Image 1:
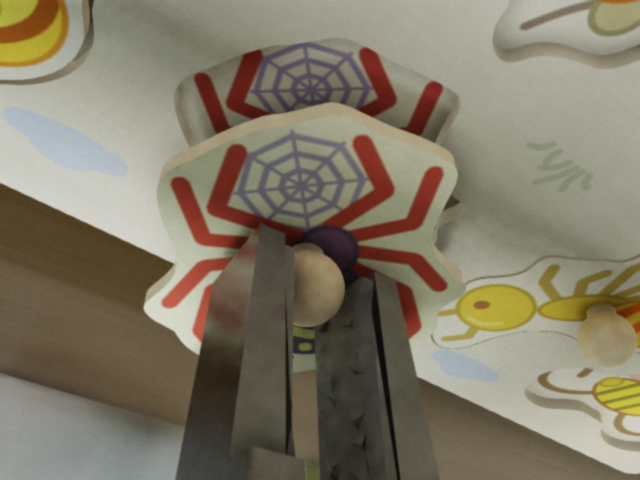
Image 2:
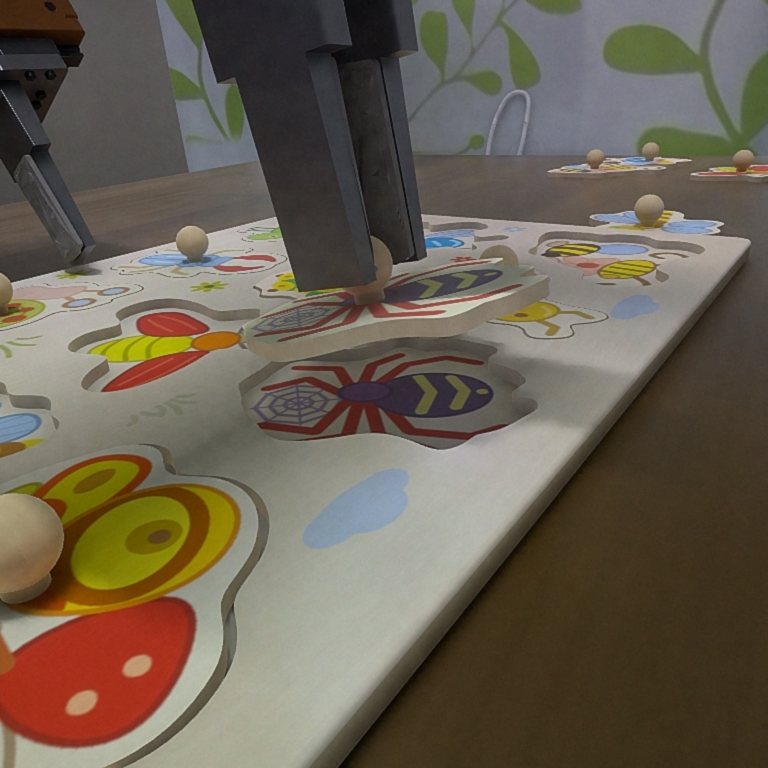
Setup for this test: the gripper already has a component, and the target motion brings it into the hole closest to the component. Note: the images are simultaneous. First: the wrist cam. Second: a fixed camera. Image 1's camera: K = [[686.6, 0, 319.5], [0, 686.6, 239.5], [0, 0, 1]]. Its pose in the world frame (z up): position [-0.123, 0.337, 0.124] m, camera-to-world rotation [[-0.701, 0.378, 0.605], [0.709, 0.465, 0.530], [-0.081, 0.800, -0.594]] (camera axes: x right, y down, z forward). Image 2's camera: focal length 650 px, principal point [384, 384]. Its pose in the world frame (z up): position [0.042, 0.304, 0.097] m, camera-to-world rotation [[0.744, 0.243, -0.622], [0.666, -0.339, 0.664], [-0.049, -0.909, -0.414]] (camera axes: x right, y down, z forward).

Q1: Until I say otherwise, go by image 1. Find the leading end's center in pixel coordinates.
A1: [302, 258]
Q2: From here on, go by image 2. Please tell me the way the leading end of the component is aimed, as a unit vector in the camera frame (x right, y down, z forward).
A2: [0.21, 0.93, 0.31]
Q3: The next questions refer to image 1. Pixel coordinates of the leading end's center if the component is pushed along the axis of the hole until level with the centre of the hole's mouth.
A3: [310, 189]
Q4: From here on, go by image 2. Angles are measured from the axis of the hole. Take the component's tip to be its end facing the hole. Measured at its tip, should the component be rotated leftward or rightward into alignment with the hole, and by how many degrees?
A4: Leftward, 9°
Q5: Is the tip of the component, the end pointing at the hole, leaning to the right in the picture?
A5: Yes
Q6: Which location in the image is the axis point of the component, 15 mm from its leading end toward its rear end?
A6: [377, 241]
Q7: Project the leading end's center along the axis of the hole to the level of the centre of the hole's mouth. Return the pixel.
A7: [396, 383]
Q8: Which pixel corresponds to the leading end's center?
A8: [393, 312]
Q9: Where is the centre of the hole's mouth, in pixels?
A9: [385, 384]
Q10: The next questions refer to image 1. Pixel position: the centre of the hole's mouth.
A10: [309, 180]
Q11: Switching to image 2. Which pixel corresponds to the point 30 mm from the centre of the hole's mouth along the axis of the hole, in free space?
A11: [378, 249]
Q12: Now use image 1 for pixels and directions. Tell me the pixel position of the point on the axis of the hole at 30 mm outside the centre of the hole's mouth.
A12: [292, 316]
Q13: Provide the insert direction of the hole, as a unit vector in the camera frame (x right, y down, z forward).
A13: [0.08, -0.80, 0.59]
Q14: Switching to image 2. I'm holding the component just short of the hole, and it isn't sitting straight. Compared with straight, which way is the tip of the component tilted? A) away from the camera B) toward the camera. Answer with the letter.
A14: B
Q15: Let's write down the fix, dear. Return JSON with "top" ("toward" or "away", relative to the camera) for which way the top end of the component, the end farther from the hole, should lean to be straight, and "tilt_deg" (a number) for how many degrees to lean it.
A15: {"top": "toward", "tilt_deg": 6}
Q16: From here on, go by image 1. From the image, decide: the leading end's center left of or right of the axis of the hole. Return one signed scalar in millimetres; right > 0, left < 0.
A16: 0.4
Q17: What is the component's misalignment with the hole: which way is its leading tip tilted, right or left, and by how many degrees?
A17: Left, 6 degrees
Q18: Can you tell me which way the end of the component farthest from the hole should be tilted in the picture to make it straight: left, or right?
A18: Left
